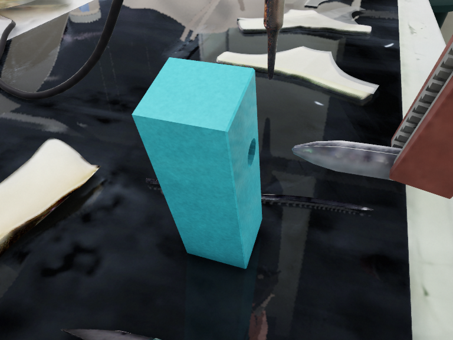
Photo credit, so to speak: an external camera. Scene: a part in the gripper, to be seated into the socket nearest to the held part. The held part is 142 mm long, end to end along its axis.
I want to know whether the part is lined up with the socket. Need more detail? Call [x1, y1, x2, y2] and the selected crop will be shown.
[180, 0, 400, 220]
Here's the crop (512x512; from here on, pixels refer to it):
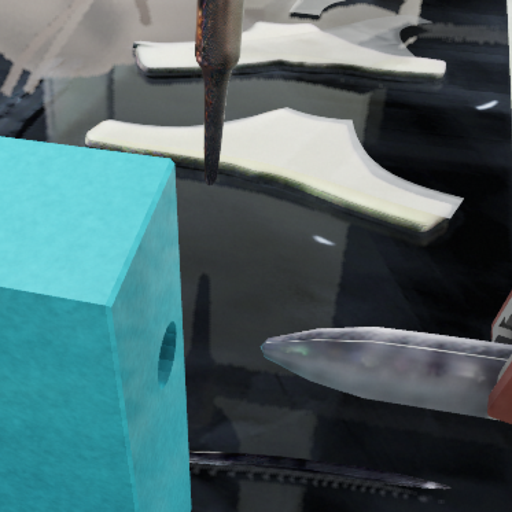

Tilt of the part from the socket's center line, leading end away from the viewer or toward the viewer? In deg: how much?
0 deg

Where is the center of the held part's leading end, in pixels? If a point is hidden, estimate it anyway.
(260, 346)

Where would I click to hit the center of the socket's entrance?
(167, 355)

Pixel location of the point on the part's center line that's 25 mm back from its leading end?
(430, 374)

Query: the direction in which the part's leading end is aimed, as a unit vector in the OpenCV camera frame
[-0.95, -0.17, 0.27]

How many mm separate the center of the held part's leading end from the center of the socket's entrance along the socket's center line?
14.1 mm

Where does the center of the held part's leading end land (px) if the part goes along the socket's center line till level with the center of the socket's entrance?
(171, 330)

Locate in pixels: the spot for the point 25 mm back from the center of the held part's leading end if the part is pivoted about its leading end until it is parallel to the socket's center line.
(429, 377)

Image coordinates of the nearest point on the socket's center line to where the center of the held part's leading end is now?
(255, 372)
